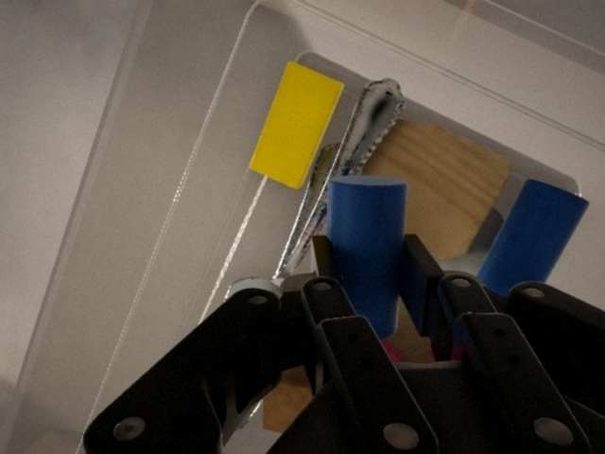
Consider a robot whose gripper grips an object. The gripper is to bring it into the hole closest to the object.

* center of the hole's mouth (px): x=357, y=355
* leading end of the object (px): x=359, y=325
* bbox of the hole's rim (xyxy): [319, 337, 396, 376]
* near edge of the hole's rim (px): x=356, y=375
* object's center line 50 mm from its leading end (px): x=366, y=200
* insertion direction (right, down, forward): [-0.03, 0.97, 0.22]
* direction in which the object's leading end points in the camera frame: [-0.02, 0.97, 0.24]
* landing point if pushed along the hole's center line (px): x=358, y=353
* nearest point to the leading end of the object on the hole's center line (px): x=359, y=327
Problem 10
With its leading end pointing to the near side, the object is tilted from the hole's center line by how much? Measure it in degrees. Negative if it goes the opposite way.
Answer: -1
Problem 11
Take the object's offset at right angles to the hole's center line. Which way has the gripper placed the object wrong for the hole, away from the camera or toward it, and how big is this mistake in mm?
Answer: Away from the camera, 2.0 mm.
